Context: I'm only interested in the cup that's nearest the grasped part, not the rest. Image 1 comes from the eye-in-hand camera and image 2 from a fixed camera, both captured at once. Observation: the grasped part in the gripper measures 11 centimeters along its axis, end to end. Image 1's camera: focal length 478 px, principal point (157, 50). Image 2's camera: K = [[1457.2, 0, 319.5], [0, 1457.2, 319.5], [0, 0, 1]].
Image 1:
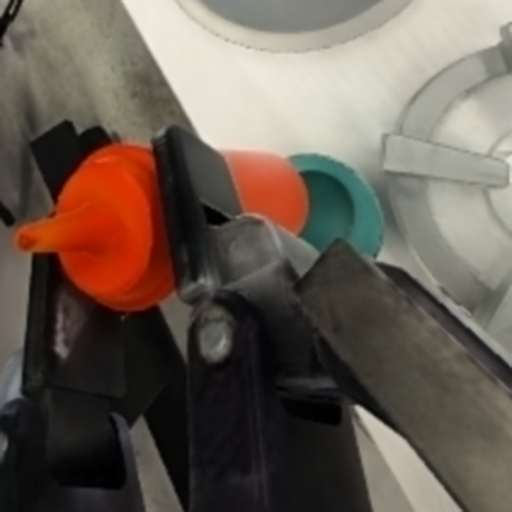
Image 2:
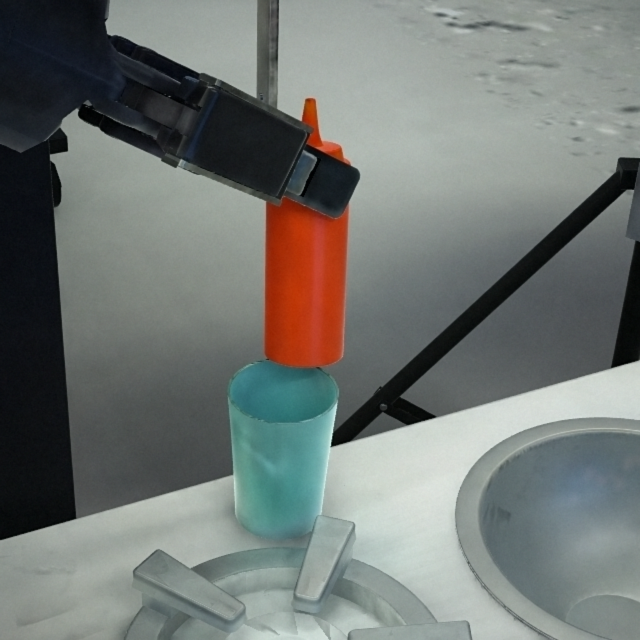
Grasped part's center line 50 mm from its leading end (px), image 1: (194, 210)

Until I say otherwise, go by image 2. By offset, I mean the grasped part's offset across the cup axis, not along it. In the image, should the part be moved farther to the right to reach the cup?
No

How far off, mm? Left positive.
-8.1 mm
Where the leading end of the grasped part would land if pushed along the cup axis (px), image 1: (263, 197)
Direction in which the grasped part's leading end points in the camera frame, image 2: [-0.03, 0.95, 0.31]
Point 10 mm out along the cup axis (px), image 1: (312, 222)
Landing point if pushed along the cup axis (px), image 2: (303, 368)

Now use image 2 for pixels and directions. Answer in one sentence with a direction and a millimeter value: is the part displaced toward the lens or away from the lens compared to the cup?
It is displaced 16.7 mm away from the lens.

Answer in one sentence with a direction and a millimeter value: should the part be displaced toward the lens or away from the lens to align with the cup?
It should be displaced 16.7 mm toward the lens.
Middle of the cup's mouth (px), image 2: (283, 390)
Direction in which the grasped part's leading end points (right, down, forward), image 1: [0.55, 0.18, 0.81]

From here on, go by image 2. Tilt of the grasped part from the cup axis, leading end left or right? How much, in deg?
Right, 1°

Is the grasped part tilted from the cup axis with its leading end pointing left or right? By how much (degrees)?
Right, 1°
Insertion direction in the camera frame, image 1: [0.31, 0.24, 0.92]

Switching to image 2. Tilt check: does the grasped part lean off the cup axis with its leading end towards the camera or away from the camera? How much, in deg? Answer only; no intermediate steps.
Towards, 15°
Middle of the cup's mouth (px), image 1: (312, 219)
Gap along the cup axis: 7.0 mm
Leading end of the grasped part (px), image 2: (303, 354)
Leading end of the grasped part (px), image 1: (261, 198)
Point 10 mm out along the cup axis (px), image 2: (283, 370)
